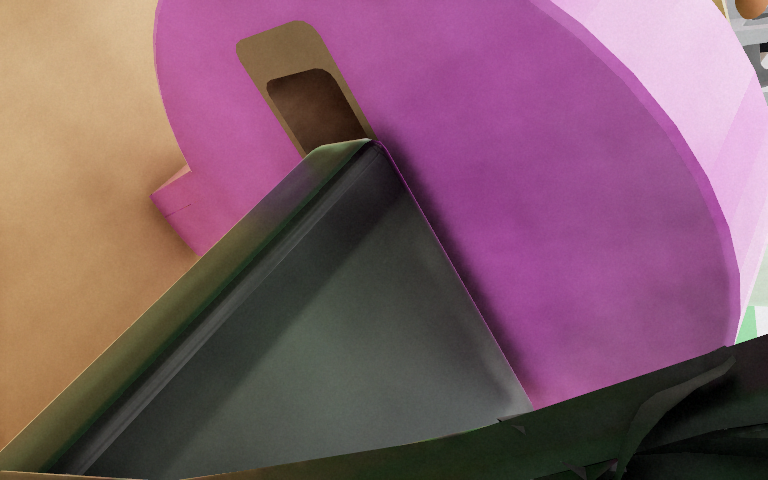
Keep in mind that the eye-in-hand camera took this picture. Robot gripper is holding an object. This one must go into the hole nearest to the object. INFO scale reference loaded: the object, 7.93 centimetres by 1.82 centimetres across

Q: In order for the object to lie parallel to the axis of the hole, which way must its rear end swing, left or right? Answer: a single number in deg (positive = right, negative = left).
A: 0.5

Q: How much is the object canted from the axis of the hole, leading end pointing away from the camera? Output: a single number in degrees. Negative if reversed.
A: 0.5

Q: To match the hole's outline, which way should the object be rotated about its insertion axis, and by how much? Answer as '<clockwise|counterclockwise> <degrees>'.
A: clockwise 1.9

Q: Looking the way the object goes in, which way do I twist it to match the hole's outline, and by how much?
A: Clockwise, 1.9°
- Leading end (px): [441, 288]
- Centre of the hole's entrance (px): [390, 238]
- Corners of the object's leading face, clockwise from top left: [321, 142], [384, 132], [540, 410], [480, 395]
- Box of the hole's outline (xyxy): [260, 65, 497, 366]
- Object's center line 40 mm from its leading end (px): [329, 446]
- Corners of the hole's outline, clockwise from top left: [260, 82], [327, 65], [497, 366], [432, 352]
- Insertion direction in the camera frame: [0.54, -0.67, 0.51]
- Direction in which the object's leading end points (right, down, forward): [0.55, -0.66, 0.52]
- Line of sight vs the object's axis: 59.3 degrees
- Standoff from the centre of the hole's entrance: 3.2 mm
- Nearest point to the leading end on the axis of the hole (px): [382, 248]
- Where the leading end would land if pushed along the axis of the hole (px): [448, 278]
